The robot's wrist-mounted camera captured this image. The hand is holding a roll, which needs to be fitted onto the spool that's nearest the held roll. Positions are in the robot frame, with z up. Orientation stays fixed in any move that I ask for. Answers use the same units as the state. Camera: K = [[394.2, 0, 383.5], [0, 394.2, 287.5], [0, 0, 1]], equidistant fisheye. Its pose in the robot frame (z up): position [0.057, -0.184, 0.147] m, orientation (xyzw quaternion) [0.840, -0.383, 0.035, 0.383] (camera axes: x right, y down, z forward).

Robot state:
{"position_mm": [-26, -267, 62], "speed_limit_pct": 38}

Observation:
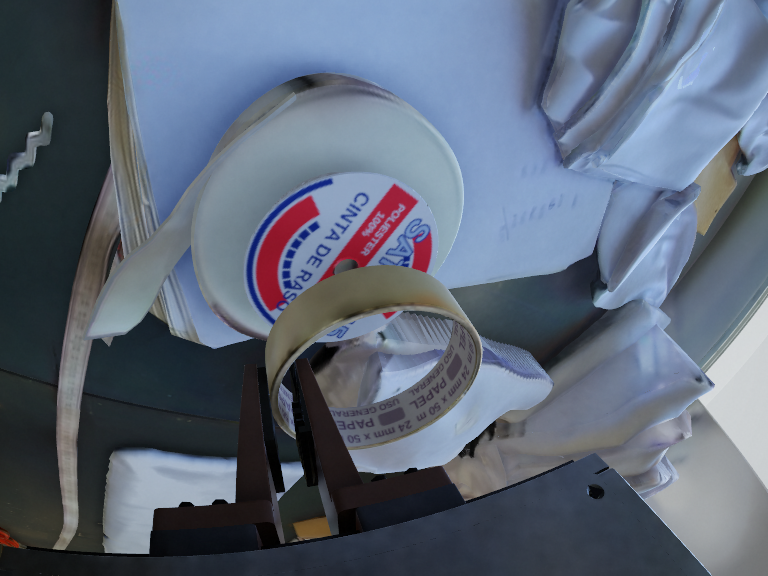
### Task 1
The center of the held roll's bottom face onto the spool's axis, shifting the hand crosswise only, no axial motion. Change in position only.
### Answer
[16, 19, 0]

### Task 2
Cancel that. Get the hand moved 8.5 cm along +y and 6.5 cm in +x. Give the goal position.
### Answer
[39, -182, 62]
